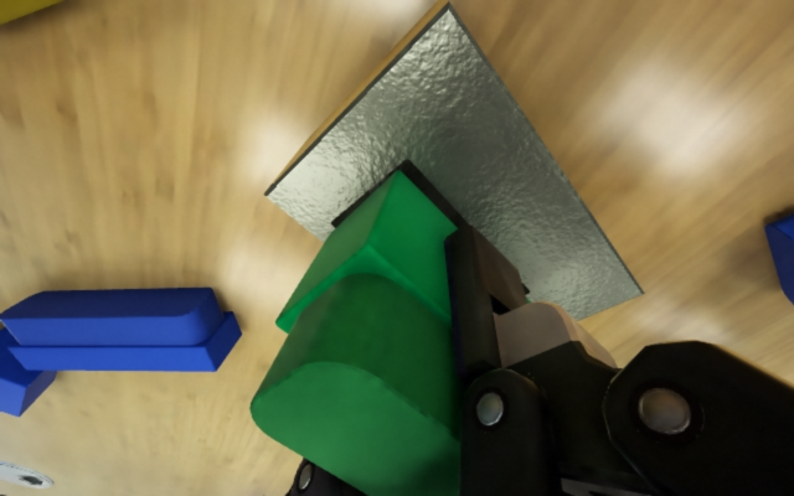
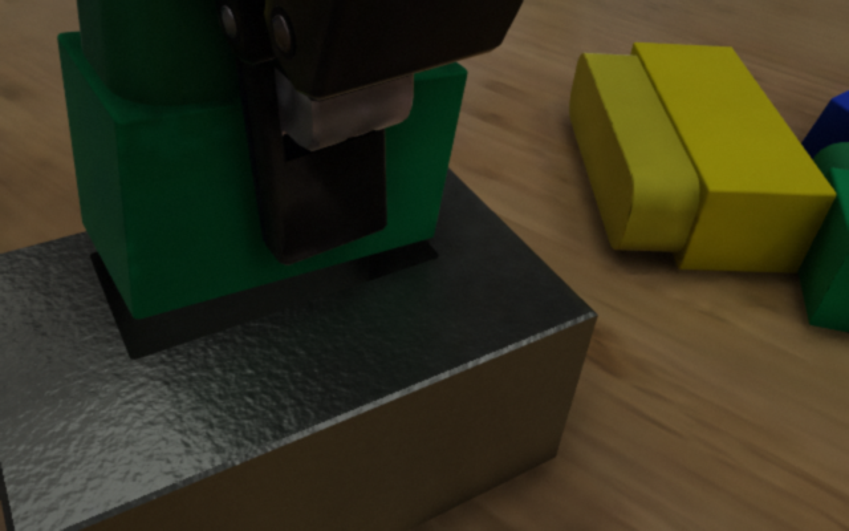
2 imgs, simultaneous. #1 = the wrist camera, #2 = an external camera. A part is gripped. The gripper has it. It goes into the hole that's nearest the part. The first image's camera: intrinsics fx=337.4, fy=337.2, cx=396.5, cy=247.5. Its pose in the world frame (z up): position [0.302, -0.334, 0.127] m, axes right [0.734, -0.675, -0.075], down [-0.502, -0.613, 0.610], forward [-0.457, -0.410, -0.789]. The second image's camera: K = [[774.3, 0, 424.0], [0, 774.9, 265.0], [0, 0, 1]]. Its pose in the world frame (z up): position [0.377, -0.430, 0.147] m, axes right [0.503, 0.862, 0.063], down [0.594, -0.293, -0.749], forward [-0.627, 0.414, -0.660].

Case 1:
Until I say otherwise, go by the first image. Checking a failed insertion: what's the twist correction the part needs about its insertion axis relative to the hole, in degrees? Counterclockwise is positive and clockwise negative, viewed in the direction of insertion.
-4°
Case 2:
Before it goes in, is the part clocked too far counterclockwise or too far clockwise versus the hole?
counterclockwise
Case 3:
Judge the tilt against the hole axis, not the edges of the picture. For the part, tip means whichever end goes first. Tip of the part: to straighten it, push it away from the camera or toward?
Toward
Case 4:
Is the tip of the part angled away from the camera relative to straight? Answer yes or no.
yes
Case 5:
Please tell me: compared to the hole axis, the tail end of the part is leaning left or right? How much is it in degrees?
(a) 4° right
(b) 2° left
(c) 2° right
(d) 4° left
d
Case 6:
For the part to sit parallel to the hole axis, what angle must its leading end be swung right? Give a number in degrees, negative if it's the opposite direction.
-4
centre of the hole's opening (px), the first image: (435, 259)
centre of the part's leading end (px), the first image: (435, 272)
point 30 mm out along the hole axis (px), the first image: (437, 332)
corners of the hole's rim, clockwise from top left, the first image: (329, 223), (407, 157), (531, 292), (454, 329)
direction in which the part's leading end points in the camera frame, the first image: [0.15, -0.54, 0.83]
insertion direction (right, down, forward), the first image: [0.07, -0.61, 0.79]
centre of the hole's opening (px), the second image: (268, 255)
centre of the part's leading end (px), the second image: (266, 229)
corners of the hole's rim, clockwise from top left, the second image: (88, 253), (370, 176), (440, 256), (131, 361)
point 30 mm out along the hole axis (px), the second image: (256, 131)
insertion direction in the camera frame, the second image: [-0.06, 0.75, 0.66]
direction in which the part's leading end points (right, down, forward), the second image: [-0.16, 0.78, 0.61]
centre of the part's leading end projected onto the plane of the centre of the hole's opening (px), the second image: (268, 254)
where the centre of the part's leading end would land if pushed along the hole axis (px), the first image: (435, 259)
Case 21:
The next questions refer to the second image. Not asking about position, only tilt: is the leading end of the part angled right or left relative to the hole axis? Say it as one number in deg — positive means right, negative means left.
-6
